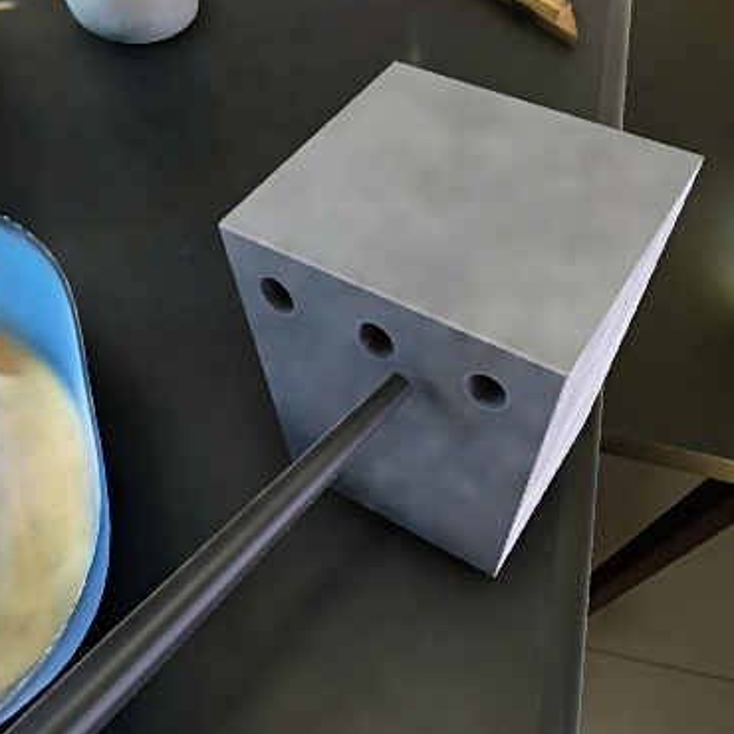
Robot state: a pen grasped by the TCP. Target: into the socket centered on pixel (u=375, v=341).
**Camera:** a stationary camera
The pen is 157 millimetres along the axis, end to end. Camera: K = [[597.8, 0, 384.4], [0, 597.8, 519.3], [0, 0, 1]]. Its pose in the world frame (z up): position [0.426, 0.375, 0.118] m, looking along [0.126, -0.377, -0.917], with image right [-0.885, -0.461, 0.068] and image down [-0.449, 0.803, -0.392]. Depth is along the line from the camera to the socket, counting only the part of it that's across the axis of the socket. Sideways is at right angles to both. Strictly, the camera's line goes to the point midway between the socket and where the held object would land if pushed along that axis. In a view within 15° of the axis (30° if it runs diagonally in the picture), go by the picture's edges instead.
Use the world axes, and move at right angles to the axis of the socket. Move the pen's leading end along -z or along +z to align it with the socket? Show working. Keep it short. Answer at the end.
Move right ≈ -6.3 mm, along [-0.94, 0.08, -0.33]
Move to the far side ≈ -0.4 mm, along [0.33, -0.03, -0.94]
z: -6.3 × -0.33 + -0.4 × -0.94 = 2.5 mm
=> +z

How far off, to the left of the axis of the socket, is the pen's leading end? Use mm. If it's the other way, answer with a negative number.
-6.3

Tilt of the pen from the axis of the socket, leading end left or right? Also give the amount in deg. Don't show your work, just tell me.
7 deg right

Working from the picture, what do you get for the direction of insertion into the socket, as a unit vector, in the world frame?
[-0.08, -1.00, 0.00]

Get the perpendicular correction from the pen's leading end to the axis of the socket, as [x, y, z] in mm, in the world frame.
[5.8, -0.5, 2.4]

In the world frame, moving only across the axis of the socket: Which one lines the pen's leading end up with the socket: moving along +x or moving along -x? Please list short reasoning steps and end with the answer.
Move right ≈ -6.3 mm, along [-0.94, 0.08, -0.33]
Move to the far side ≈ -0.4 mm, along [0.33, -0.03, -0.94]
x: -6.3 × -0.94 + -0.4 × 0.33 = 5.8 mm
=> +x

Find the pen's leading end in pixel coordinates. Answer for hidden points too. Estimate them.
(405,380)

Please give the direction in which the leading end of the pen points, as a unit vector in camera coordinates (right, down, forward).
[0.63, -0.70, 0.34]

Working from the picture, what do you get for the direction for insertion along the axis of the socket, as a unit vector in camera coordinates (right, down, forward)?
[0.53, -0.76, 0.37]

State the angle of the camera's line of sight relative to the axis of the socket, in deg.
56

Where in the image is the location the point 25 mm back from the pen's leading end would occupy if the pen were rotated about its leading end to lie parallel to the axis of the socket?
(296,523)

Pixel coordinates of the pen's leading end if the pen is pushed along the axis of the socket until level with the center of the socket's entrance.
(410,373)
